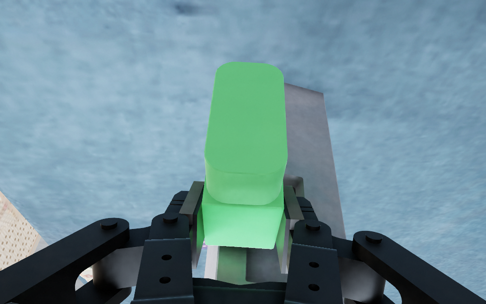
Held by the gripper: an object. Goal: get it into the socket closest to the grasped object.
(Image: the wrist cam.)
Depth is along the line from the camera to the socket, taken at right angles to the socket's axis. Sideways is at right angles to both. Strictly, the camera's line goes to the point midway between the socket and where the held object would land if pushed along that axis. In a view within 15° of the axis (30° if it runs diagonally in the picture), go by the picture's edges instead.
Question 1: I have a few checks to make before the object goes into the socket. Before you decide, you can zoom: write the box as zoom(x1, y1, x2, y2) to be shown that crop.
zoom(90, 14, 380, 304)
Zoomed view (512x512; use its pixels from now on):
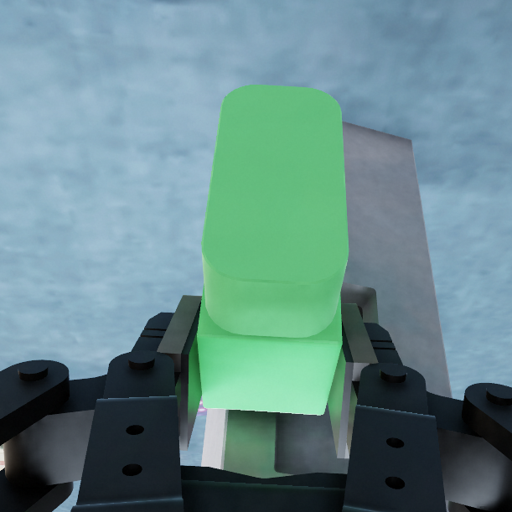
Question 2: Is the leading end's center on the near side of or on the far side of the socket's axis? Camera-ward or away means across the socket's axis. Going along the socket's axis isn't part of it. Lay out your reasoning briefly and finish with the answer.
Leading end at [269, 309], socket at [331, 368]
Gap along the axis ≈ 4.9 mm
Pushed straight in, it lands at [264, 318]
Its miss has a component of 2.3 px to the far side
Scale that way ≈ 2.83 px/mm
Offset = 2.3 / 2.83 = 0.8 mm
Final answer: Far side
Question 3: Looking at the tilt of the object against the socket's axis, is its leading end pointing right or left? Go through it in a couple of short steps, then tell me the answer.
Leading end at [269, 309]
50 mm back along its center line: [279, 188]
If it were straight, that would be at [332, 195]
The difference has a component of 46.8 px left
At about 4.38 px/mm, that's 46.8 / 4.38 = 10.7 mm
Its tail end leans asin(10.7 / 50) = 12° that way, so its leading end points right
Final answer: Right
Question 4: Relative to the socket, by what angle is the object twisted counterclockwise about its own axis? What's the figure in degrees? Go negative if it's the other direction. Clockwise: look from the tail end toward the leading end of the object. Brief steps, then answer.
Across its leading end, its midline runs from [214, 306] to [323, 313]
Matched to the socket, that would run from [214, 306] to [323, 313]
So it's rolled about 0°
Final answer: 0
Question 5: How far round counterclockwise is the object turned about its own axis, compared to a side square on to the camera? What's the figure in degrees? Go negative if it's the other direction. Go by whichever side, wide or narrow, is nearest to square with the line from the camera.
2
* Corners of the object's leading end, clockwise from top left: [223, 224], [321, 230], [325, 417], [202, 409]
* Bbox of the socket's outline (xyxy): [274, 268, 392, 489]
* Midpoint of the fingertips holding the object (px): [267, 344]
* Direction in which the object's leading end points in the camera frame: [-0.05, 0.63, 0.77]
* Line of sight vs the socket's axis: 35 deg
